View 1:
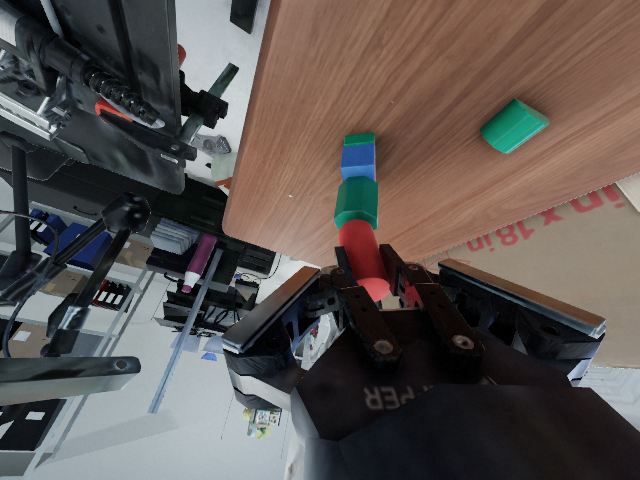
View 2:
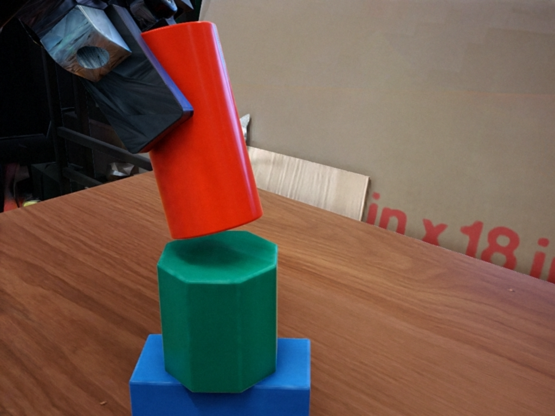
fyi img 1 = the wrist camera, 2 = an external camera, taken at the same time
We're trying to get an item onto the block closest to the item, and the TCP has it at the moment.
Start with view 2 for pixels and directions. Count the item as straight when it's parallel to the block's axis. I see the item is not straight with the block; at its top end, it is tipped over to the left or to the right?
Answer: It is tipped to the left.
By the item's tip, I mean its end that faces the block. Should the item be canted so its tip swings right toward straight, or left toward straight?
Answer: Left
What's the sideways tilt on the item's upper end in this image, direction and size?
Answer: Left, 12°
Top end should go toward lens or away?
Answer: toward
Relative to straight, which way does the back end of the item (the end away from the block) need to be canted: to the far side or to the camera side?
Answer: Camera side
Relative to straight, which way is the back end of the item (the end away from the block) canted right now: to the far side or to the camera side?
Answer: Far side
